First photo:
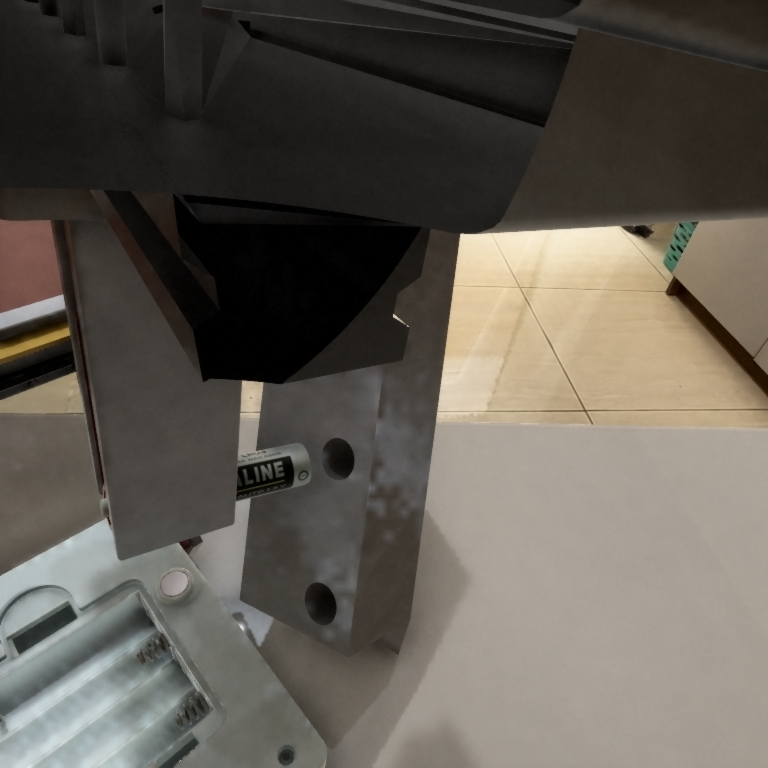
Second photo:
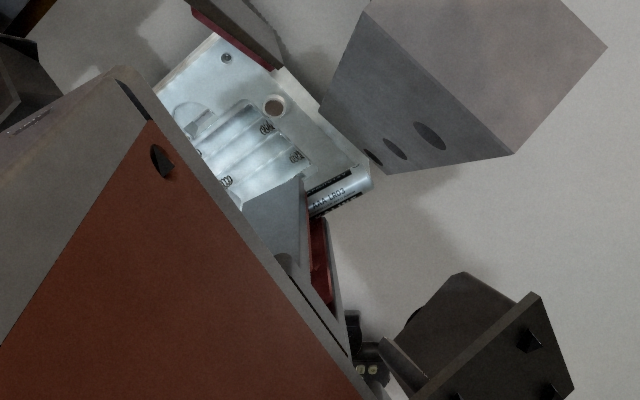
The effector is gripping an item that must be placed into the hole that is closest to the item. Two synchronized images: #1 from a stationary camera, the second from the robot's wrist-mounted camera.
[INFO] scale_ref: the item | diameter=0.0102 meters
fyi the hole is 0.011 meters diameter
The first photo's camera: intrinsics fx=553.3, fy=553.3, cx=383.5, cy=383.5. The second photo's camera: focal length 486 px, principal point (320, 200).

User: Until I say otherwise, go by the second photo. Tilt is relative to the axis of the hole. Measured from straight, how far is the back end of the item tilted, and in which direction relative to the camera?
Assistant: 9°, away from the camera

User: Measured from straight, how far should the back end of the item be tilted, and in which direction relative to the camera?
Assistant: 9°, toward the camera

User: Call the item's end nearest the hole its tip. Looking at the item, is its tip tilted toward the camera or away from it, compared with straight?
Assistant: toward

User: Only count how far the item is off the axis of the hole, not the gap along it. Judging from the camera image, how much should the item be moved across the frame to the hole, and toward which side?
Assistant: 1 mm toward the right

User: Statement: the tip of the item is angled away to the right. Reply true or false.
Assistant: true

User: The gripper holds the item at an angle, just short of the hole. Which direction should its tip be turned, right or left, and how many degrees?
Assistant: Left, 21 degrees

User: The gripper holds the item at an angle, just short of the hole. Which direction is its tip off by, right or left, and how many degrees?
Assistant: Right, 21 degrees
